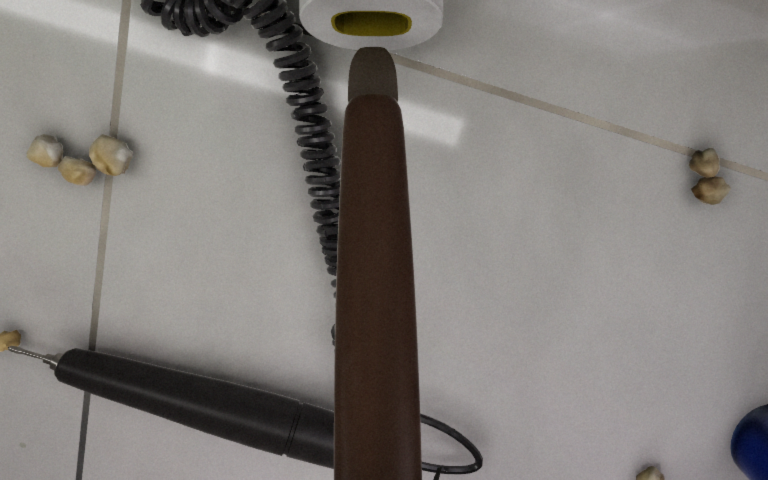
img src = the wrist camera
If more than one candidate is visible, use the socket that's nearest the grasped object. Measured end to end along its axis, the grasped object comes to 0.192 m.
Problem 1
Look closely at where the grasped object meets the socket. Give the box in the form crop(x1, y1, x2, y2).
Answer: crop(250, 0, 550, 300)
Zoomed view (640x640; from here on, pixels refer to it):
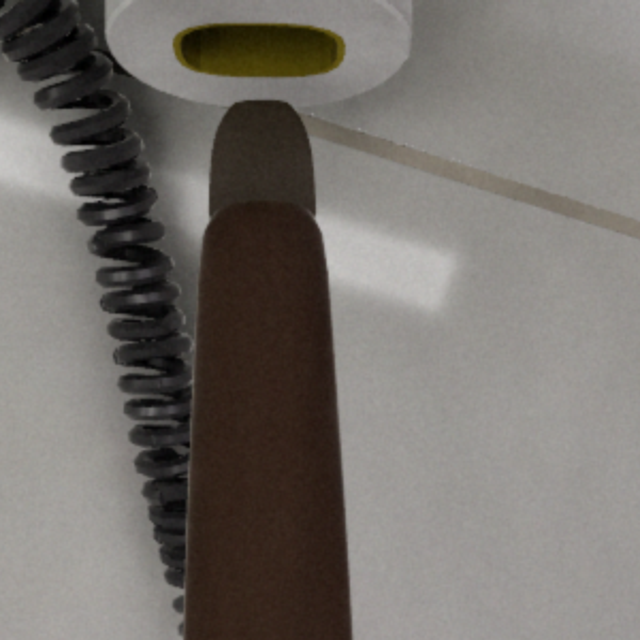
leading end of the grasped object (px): (261, 102)
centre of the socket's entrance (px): (259, 51)
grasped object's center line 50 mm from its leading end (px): (264, 387)
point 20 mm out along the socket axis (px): (258, 191)
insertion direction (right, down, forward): [0.01, -1.00, -0.03]
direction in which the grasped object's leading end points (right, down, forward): [-0.02, -0.90, 0.43]
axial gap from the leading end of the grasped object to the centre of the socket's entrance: 5.7 mm
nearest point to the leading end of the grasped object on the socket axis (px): (259, 91)
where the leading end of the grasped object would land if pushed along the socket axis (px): (261, 64)
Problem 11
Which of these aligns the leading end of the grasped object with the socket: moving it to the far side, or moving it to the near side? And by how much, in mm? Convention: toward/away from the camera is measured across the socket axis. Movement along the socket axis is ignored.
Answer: near side, 4.1 mm
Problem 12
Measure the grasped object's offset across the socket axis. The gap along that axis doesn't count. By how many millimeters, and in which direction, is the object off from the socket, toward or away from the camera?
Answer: 4.1 mm away from the camera
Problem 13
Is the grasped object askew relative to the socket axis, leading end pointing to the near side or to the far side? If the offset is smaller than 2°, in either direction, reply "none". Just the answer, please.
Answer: far side
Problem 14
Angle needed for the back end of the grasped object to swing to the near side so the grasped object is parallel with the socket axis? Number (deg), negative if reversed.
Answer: -27
